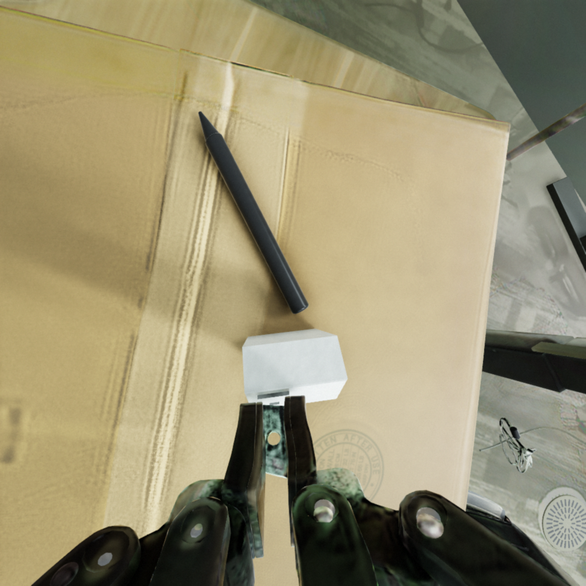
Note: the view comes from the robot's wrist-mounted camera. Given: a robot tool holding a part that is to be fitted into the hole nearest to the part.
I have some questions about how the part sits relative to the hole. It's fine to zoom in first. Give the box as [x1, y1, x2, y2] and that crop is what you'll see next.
[220, 360, 360, 500]
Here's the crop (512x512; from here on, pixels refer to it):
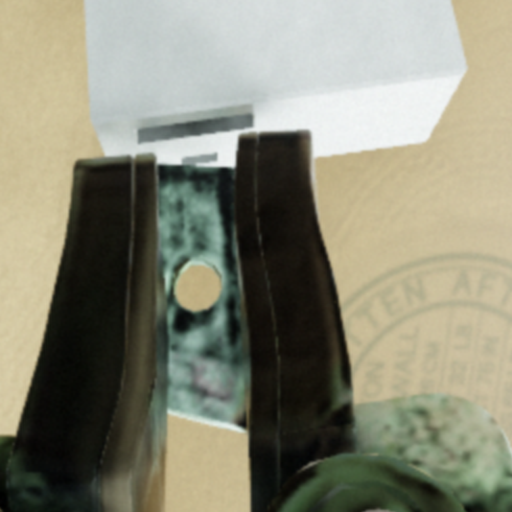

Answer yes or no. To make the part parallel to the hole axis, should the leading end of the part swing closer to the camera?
yes

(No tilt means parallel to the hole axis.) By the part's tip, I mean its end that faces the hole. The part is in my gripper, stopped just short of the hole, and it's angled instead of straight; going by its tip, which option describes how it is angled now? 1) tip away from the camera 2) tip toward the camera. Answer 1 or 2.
1

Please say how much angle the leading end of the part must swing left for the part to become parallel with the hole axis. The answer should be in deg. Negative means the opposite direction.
3.5

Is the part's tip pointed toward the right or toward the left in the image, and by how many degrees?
Toward the right, 3.5°

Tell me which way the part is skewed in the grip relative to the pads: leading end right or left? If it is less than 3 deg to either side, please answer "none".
none

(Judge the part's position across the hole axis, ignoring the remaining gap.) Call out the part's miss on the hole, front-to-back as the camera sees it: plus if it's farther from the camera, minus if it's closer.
+2 mm

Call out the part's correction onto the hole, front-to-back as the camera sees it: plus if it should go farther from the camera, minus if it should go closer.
-2 mm
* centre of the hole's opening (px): (195, 128)
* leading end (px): (194, 162)
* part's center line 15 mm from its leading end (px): (199, 314)
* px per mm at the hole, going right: 9.2
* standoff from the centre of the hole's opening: 0.003 m
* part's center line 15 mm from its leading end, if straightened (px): (209, 315)
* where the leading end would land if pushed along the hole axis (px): (191, 133)
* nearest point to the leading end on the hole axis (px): (198, 157)
